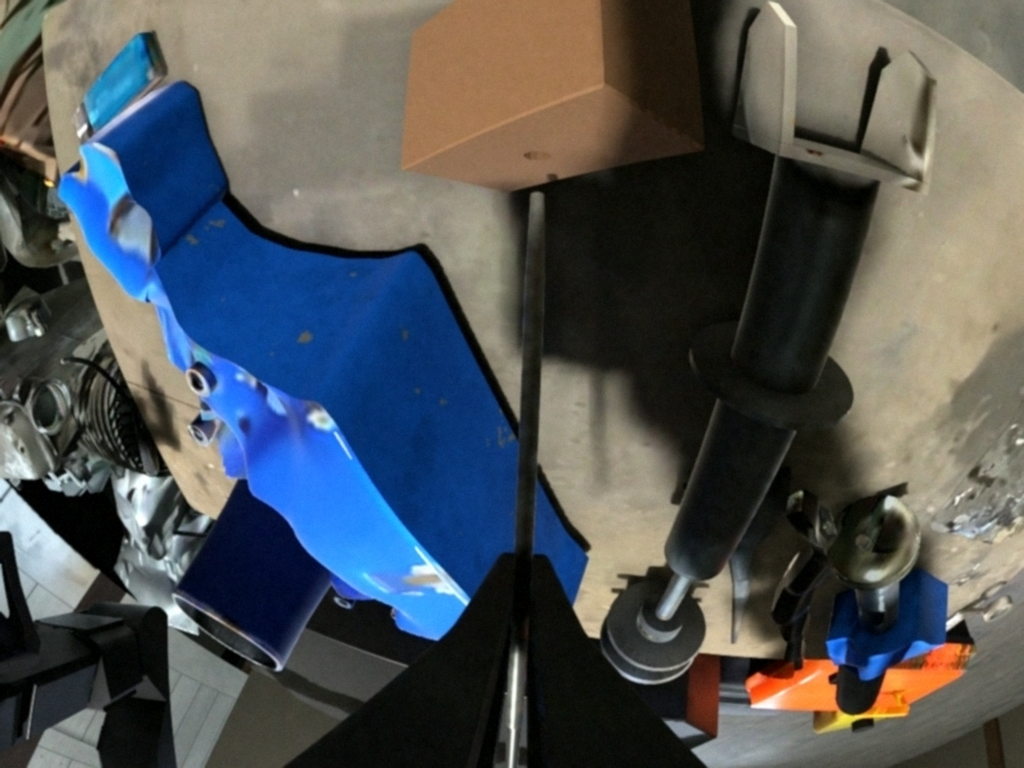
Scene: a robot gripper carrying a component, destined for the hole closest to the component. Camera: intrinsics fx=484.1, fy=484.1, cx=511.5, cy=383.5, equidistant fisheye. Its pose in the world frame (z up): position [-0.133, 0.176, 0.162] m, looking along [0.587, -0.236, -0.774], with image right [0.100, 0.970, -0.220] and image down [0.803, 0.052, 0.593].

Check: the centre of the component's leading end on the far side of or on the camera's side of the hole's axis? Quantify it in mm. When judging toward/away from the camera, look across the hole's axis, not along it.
Far side, 3 mm
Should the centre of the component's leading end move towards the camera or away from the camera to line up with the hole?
Towards
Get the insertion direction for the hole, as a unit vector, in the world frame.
[-0.87, 0.00, -0.49]
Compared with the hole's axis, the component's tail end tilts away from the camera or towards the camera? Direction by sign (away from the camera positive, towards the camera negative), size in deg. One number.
-6
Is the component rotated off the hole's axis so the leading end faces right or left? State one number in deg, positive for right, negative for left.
1
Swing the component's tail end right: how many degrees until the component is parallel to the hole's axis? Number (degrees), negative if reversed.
1
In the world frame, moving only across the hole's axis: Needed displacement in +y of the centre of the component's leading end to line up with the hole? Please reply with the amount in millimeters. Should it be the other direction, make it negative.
0
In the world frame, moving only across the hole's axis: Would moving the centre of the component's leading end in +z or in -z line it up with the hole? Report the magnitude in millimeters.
+z, 2 mm
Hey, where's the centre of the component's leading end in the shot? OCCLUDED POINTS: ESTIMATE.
(537, 194)
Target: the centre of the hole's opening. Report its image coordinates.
(537, 155)
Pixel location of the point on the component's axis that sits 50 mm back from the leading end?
(529, 422)
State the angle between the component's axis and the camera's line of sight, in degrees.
69°
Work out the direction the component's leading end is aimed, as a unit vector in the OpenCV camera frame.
[0.04, -1.00, -0.03]
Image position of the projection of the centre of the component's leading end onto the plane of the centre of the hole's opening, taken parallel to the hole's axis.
(538, 159)
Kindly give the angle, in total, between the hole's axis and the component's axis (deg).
6°
